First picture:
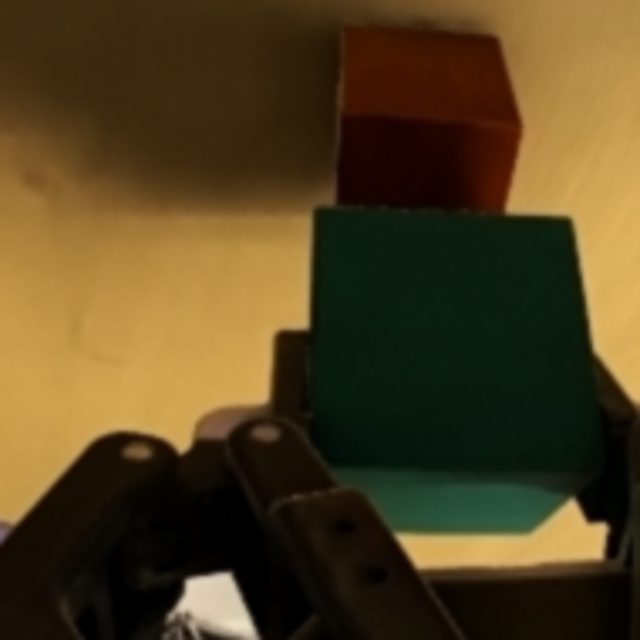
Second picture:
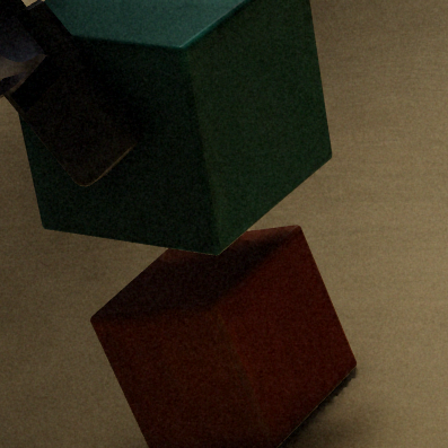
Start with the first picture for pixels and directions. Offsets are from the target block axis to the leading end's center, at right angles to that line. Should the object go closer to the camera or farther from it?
Closer
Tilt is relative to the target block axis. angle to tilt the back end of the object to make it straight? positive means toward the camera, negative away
+14.3°
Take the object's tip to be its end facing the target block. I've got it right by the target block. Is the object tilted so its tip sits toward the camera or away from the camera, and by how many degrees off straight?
Tip toward the camera, 14.3°
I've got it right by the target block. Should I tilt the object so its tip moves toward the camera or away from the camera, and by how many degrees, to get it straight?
Tip away from the camera, 14.3°
